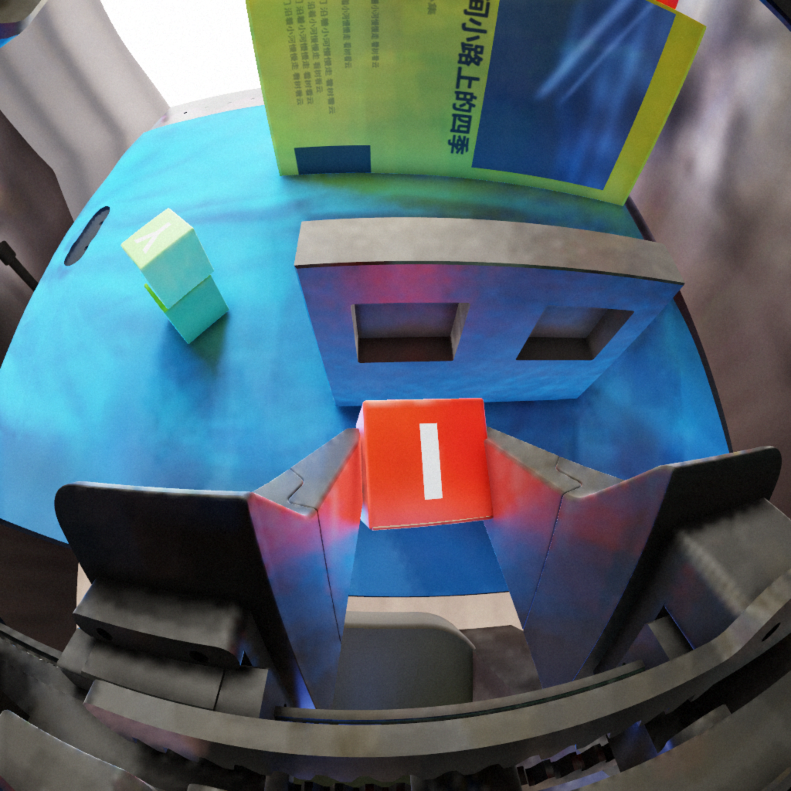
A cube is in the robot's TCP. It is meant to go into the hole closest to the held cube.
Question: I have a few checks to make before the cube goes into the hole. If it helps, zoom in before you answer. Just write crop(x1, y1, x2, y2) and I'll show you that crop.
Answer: crop(220, 170, 620, 570)
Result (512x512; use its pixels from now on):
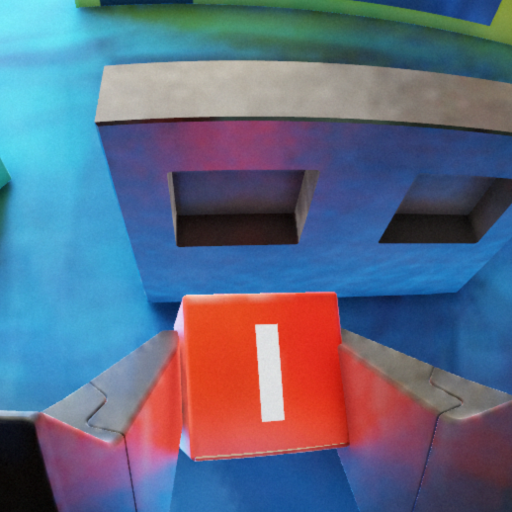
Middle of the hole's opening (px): (240, 212)
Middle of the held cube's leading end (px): (247, 309)
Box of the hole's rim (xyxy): [166, 169, 321, 247]
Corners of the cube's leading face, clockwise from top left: (182, 293), (337, 290), (293, 320), (173, 324)
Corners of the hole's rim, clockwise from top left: (166, 171), (321, 169), (298, 244), (176, 247)
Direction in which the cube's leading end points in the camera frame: [-0.06, -0.97, 0.25]
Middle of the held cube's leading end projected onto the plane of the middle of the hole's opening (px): (240, 199)
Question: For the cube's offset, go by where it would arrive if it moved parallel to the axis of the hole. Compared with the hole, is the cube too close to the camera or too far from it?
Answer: Too close
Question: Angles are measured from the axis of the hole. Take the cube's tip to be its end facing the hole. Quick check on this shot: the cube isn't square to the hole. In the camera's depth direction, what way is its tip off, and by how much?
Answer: Toward the camera, 10°
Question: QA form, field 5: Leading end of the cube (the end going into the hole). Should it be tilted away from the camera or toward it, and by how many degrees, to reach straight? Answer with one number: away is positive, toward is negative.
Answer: 10°
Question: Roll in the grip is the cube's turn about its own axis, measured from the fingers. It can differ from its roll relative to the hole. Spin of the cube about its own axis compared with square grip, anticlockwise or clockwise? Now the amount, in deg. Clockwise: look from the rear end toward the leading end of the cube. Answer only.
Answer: Clockwise, 7 degrees
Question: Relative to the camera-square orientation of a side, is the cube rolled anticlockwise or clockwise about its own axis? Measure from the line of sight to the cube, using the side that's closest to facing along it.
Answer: Clockwise
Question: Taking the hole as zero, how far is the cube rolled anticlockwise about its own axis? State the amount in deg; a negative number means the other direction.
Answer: -7
